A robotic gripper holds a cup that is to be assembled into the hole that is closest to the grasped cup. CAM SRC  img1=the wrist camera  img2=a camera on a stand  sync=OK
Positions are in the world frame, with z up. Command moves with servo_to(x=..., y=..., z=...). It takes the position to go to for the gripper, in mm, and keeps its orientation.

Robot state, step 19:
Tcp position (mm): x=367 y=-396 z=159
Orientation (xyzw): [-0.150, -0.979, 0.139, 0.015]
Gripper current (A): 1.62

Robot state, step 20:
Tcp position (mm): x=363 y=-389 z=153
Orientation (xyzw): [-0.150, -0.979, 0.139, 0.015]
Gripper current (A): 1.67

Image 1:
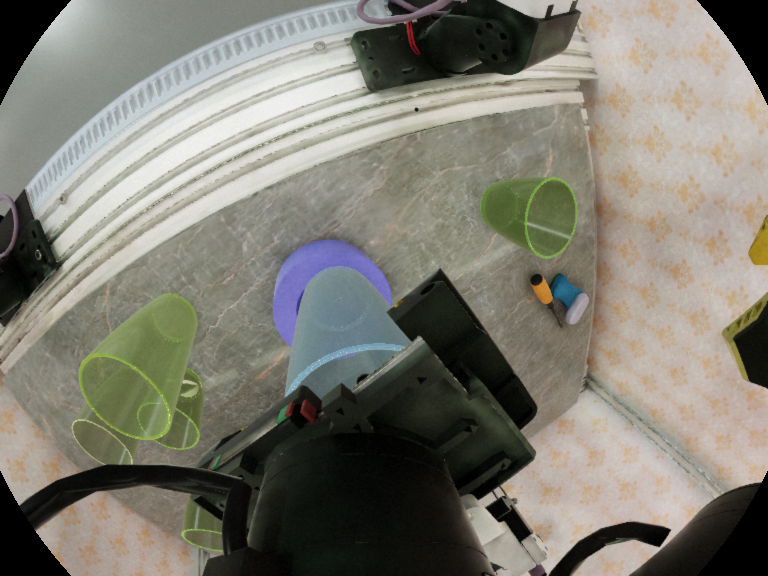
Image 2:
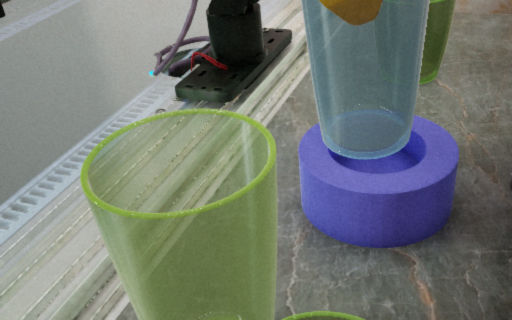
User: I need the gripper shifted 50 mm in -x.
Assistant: servo_to(x=313, y=-389, z=153)
